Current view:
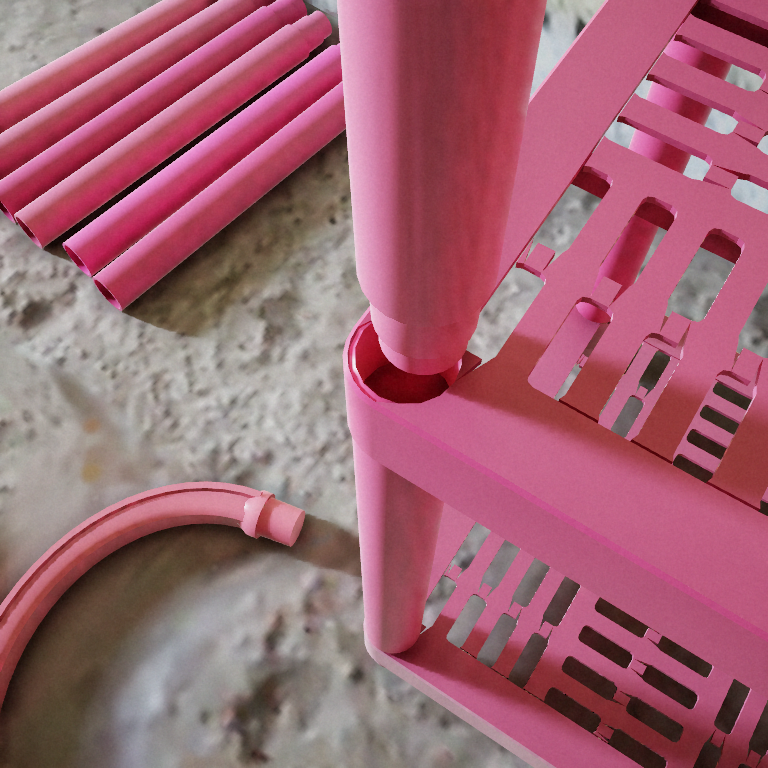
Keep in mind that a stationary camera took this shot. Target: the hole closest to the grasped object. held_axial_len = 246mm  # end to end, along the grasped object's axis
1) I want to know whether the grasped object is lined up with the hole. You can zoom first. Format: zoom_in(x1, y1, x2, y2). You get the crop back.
zoom_in(240, 100, 600, 460)
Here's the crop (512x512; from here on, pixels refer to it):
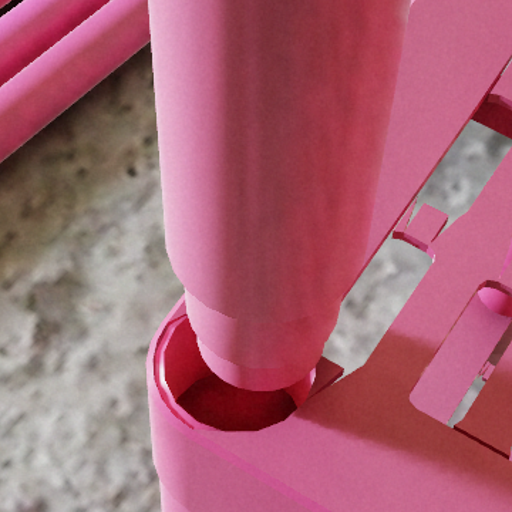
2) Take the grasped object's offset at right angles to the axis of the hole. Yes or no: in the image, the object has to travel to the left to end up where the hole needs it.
Yes
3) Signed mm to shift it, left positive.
2.8 mm
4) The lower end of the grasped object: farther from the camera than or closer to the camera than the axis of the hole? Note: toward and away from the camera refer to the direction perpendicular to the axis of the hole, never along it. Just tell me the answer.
Farther
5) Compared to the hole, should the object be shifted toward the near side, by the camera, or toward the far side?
Toward the near side, 3.4 mm.
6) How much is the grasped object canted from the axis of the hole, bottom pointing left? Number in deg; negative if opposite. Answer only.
-1
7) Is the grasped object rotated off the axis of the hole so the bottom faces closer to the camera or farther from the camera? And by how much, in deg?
1° farther
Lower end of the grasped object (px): (261,334)
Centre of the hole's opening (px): (239,364)
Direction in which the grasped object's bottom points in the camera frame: [0.01, 0.44, 0.90]
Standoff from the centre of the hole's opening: 3.0 mm
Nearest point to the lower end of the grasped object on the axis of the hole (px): (239,353)
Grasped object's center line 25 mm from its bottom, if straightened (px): (269,232)
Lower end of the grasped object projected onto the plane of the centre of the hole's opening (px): (260,344)
